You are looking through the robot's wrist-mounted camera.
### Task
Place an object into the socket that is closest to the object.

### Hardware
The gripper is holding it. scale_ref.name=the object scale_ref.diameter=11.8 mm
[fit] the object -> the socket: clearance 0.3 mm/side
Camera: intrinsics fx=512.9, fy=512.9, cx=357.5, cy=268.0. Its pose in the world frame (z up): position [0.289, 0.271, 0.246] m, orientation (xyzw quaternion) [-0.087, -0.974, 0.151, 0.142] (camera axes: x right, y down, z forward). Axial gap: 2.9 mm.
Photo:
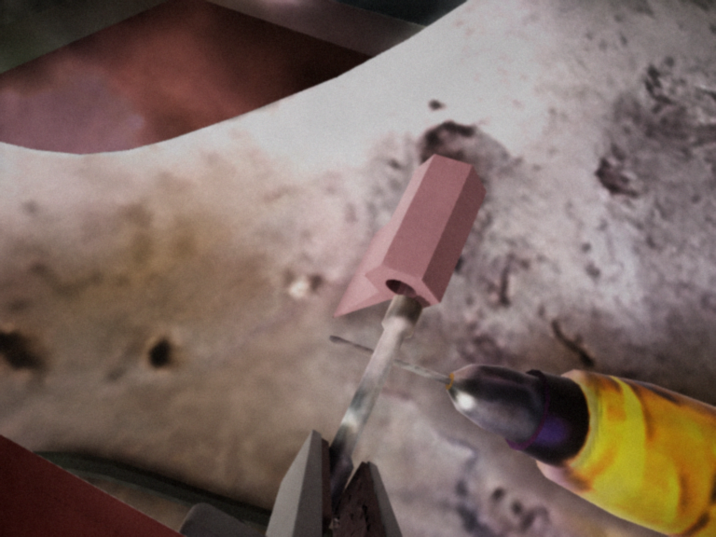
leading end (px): [408, 303]
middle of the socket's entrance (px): [400, 288]
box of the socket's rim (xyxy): [385, 279, 416, 297]
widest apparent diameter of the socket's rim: 34 px
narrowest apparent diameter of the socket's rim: 13 px
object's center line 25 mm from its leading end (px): [381, 362]
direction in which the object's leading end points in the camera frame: [0.42, -0.81, 0.41]
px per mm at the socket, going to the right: 2.7
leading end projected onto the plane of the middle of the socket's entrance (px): [411, 296]
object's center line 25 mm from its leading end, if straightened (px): [381, 362]
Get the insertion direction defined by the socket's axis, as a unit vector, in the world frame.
[-0.62, -0.79, 0.00]
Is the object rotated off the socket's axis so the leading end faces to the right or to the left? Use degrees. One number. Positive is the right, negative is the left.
0
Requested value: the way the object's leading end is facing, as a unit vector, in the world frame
[-0.62, -0.78, -0.01]
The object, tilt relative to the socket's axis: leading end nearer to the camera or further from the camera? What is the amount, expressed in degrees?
1° further
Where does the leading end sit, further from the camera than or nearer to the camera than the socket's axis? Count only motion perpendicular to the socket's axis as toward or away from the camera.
further
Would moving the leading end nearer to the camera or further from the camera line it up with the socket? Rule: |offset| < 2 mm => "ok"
nearer
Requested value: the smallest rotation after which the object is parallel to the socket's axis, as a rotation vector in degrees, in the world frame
[0, 0, 1]
